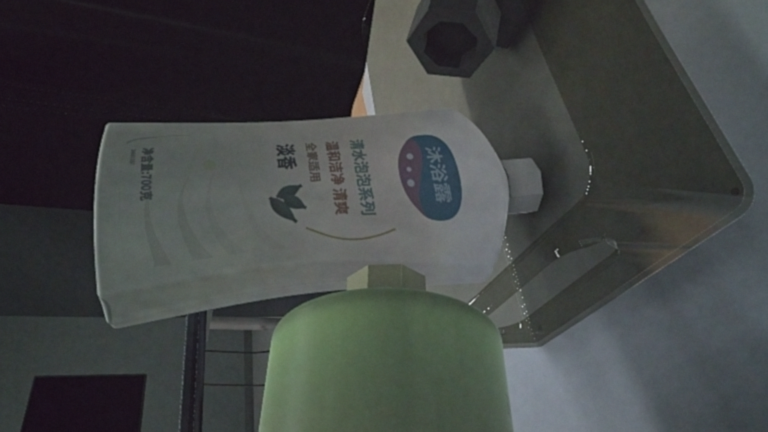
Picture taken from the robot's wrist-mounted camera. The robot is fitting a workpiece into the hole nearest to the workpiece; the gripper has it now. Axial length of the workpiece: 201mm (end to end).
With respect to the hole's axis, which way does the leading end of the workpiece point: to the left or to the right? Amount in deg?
12° left
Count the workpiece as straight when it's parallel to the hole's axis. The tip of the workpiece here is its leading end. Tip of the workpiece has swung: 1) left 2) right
1
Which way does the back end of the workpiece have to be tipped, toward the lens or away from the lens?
Away from the lens
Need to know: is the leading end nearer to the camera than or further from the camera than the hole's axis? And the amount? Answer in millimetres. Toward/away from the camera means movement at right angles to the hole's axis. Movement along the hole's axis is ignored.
8 mm nearer
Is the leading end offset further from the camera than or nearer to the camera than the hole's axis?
Nearer
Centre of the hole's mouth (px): (449, 45)
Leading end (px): (386, 284)
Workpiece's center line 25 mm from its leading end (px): (386, 347)
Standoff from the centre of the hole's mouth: 161 mm
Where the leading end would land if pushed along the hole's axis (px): (450, 33)
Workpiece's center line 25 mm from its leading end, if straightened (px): (371, 346)
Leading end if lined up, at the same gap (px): (388, 295)
